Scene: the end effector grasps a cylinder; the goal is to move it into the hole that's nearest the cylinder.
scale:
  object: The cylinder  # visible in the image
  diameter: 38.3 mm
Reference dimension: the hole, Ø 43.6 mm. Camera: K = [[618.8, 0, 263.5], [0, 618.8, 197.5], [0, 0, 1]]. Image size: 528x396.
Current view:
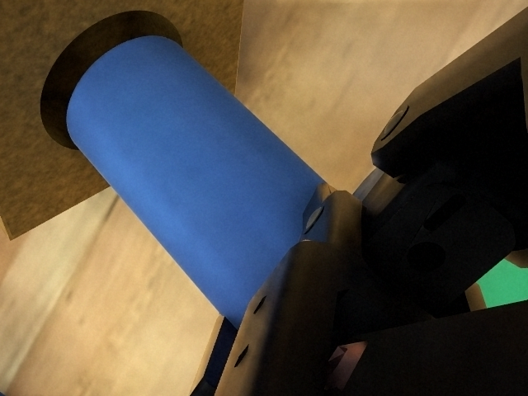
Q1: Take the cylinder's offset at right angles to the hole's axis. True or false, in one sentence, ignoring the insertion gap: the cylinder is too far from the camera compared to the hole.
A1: True, it is too far from the camera.
